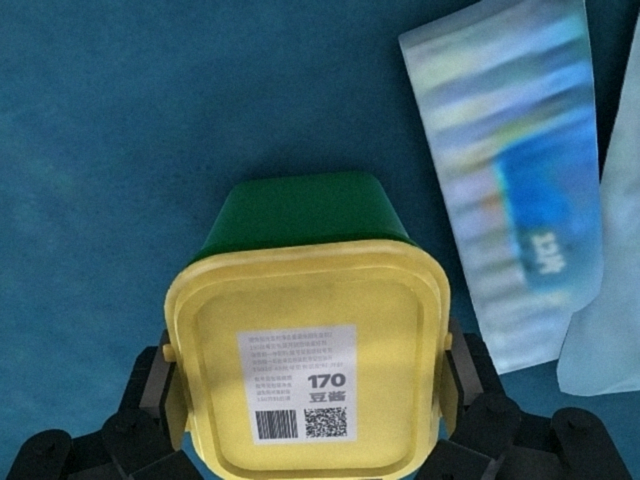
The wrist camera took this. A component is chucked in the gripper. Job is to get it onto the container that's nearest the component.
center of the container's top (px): (308, 360)
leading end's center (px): (310, 375)
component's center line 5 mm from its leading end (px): (310, 388)
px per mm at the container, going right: 3.3
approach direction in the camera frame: [-0.02, -0.58, 0.81]
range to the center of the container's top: 20.8 cm
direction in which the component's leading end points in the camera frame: [-0.03, -0.59, 0.80]
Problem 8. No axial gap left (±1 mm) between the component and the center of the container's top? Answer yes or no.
no
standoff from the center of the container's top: 10.6 mm
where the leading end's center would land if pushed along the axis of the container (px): (309, 349)
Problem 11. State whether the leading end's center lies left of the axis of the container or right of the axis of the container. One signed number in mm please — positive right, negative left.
0.3
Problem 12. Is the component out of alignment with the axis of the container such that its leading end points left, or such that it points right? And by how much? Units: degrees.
0°
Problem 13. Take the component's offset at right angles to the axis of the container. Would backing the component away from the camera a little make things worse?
No
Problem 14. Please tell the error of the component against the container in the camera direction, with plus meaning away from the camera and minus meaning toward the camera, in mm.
-4.5 mm
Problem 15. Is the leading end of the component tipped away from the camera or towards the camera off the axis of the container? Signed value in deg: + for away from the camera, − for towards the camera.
-1
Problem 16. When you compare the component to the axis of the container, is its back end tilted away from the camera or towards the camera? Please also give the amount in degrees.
1° away
